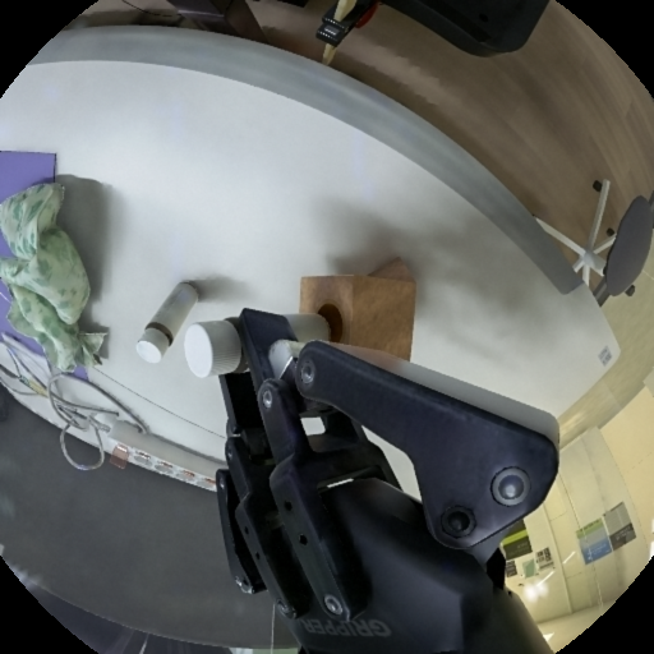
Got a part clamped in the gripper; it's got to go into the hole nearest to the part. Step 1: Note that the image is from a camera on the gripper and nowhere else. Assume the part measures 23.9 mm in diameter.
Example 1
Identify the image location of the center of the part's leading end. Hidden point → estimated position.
(314, 333)

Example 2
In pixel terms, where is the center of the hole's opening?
(328, 326)

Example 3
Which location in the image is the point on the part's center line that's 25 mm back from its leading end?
(286, 337)

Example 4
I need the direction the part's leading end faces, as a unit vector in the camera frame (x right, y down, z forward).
[0.53, -0.06, 0.84]

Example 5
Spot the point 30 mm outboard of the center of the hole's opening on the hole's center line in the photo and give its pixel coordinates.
(281, 327)

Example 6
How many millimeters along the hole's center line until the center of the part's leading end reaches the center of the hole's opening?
6.2 mm

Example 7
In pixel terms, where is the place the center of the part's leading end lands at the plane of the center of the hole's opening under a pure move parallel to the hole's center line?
(323, 332)

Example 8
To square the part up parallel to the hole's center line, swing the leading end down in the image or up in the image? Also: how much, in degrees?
3° down

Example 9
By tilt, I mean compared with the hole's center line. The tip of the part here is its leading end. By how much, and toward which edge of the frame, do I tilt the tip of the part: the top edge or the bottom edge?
3° toward the bottom edge

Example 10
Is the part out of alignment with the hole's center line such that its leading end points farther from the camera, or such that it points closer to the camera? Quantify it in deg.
21° farther

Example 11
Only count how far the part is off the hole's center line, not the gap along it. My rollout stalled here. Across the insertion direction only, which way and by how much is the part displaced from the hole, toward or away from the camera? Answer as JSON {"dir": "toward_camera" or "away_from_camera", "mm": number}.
{"dir": "away_from_camera", "mm": 5.1}

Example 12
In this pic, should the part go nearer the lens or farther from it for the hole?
Nearer
